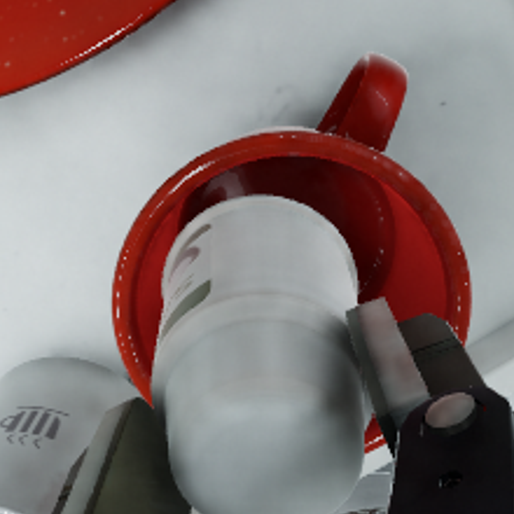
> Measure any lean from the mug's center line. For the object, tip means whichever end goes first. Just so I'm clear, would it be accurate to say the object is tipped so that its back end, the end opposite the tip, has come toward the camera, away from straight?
No
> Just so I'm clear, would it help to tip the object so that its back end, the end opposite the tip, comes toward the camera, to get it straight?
Yes
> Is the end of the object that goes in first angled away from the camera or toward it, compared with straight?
toward
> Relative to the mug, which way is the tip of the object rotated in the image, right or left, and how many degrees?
Left, 2 degrees
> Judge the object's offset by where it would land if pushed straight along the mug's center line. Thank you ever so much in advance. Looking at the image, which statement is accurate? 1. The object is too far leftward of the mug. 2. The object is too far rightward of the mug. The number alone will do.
1
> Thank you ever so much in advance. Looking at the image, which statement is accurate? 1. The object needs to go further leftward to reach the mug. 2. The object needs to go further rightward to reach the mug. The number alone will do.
2
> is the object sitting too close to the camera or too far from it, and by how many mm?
too close to the camera, 10.3 mm
